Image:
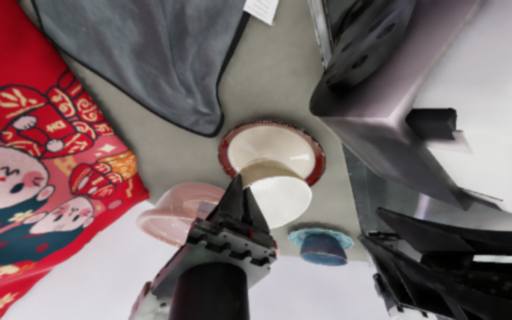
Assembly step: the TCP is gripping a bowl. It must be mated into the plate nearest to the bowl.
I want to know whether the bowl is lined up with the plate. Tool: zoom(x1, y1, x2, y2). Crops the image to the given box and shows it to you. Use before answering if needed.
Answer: zoom(150, 30, 370, 250)
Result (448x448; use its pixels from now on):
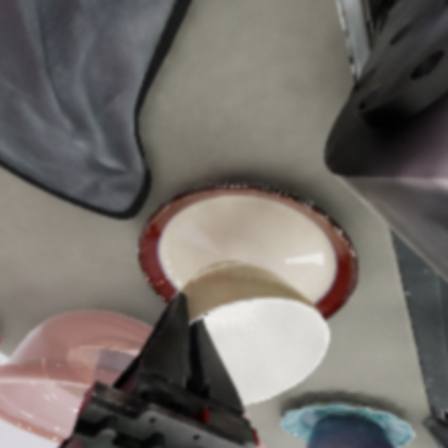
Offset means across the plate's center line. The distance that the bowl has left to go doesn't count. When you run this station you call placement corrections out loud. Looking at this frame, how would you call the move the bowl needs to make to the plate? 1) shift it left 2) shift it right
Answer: 2
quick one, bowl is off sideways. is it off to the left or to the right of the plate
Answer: to the left
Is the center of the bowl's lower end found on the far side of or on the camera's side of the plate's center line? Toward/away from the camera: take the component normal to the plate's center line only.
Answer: Camera's side
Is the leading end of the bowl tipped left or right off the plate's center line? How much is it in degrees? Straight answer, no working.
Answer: Left, 20 degrees
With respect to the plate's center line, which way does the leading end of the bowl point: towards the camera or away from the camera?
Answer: Away
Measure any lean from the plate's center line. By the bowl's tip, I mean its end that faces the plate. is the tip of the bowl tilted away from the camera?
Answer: yes
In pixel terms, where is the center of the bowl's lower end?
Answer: (225, 293)
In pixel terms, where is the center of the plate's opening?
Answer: (242, 278)
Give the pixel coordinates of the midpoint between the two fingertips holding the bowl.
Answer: (174, 309)
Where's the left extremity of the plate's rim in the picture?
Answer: (141, 259)
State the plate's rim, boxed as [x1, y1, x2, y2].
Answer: [141, 189, 354, 334]
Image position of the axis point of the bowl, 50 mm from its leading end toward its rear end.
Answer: (239, 343)
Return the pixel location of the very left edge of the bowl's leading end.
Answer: (182, 296)
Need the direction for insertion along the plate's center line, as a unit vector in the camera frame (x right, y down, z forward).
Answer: [0.18, -0.72, 0.67]
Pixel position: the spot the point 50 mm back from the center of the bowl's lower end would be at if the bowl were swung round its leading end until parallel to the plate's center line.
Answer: (214, 348)
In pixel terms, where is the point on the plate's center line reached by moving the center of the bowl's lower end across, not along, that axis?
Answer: (236, 311)
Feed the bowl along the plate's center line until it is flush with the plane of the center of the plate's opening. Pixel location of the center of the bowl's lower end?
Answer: (232, 260)
